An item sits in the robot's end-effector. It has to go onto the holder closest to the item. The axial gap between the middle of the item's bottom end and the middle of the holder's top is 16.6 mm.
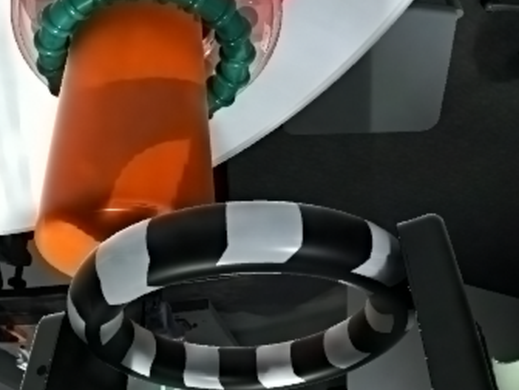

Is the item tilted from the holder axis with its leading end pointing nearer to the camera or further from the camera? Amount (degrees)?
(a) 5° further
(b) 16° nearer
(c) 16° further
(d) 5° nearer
a
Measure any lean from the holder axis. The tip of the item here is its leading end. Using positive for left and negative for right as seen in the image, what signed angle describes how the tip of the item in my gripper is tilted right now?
-2°
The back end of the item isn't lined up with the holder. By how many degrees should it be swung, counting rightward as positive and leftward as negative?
+2°
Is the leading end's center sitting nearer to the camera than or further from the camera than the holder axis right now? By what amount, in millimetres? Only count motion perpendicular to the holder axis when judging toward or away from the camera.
18.6 mm nearer
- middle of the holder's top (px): [125, 257]
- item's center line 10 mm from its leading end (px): [246, 343]
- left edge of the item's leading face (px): [80, 288]
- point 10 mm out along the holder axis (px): [124, 299]
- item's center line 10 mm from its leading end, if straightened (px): [247, 345]
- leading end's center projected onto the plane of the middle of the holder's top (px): [236, 212]
